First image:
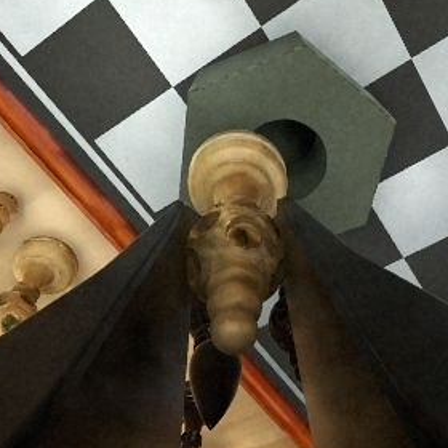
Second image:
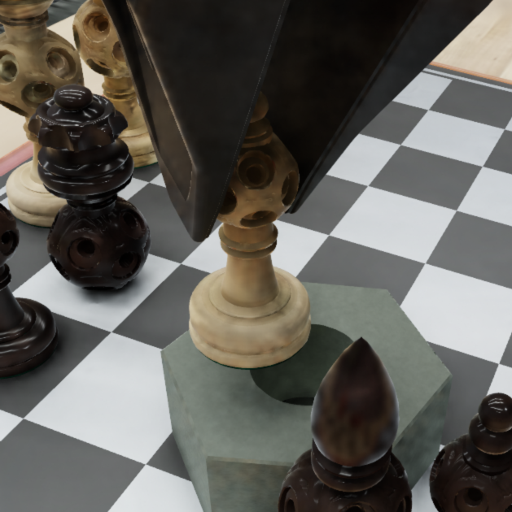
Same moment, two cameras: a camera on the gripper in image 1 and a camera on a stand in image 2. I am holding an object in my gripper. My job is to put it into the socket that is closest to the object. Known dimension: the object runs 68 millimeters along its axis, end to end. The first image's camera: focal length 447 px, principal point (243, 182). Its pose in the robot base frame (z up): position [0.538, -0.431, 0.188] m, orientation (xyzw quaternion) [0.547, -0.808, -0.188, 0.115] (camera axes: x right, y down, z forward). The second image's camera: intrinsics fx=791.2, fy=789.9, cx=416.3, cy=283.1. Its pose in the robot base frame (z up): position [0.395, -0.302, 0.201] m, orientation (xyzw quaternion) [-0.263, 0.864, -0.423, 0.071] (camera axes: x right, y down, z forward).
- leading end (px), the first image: (238, 174)
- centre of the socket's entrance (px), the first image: (282, 163)
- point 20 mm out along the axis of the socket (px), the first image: (287, 190)
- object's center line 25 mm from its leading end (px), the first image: (236, 217)
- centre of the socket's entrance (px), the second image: (308, 362)
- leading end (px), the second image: (251, 328)
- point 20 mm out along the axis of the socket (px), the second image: (309, 304)
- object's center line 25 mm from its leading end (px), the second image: (248, 245)
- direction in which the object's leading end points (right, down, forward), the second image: [-0.10, 0.77, 0.62]
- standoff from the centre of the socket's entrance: 1.6 cm
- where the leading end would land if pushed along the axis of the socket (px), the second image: (253, 375)
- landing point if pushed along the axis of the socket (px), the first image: (240, 154)

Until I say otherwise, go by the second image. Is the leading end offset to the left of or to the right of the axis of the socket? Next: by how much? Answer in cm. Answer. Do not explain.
1.4 cm left

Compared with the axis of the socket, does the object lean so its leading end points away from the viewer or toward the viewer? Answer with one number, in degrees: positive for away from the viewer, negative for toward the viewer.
0

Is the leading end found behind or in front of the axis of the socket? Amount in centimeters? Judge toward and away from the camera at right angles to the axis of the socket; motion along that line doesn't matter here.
0.4 cm in front

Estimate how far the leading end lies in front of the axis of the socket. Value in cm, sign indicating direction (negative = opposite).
+0.4

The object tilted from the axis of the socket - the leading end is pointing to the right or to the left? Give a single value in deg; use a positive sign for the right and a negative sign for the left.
0

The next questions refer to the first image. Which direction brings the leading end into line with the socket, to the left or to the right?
right

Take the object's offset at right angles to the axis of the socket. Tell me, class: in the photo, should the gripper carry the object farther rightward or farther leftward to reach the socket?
It should carry it farther rightward.

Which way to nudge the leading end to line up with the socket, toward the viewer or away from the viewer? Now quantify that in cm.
0.4 cm away

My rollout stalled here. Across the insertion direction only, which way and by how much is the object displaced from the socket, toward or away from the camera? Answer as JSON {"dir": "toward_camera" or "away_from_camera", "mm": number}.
{"dir": "toward_camera", "mm": 4}
